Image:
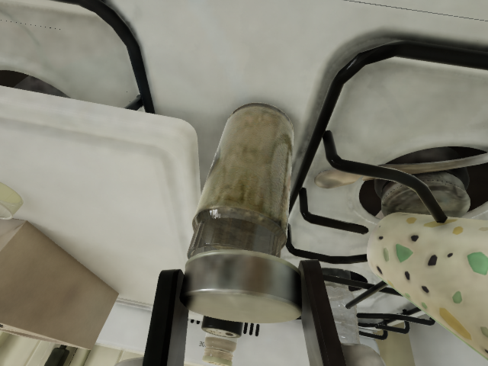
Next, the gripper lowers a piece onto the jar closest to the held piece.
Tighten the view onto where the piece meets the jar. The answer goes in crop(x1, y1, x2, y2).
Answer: crop(120, 126, 360, 366)
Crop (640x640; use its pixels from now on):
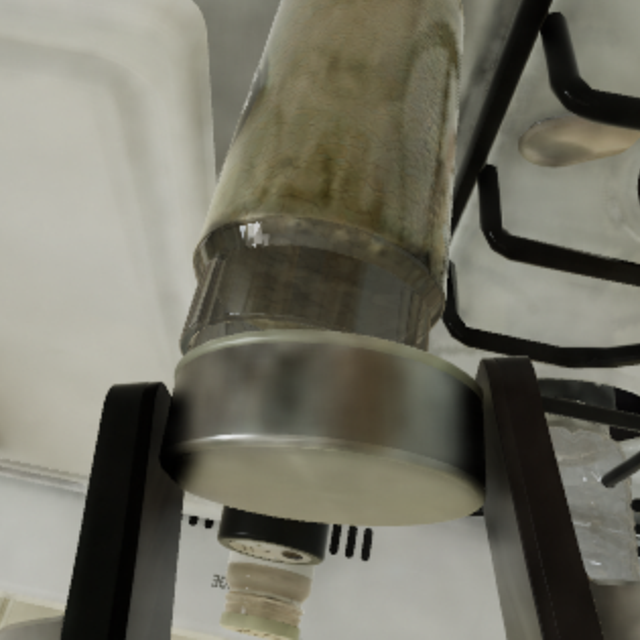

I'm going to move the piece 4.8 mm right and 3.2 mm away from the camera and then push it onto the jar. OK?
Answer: No. That move goes the wrong way. Swing the piece's tail end 4° left, pivoting on its leading end. Shift the piece 4.8 mm left and 3.2 mm away from the camera. Then guide it straight on.

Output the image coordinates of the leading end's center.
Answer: x=328, y=392

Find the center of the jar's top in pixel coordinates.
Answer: x=299, y=374

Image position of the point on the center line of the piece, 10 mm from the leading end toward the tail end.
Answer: x=322, y=463

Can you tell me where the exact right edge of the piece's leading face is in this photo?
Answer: x=480, y=410

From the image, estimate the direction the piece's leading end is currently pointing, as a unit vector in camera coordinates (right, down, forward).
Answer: [0.09, -0.78, 0.62]

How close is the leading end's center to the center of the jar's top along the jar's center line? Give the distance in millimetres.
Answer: 2.9 mm

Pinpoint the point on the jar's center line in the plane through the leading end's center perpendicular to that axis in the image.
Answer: x=296, y=393

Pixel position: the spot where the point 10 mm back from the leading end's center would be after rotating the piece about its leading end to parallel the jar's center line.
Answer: x=316, y=462

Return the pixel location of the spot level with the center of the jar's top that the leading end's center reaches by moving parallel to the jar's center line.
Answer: x=332, y=373
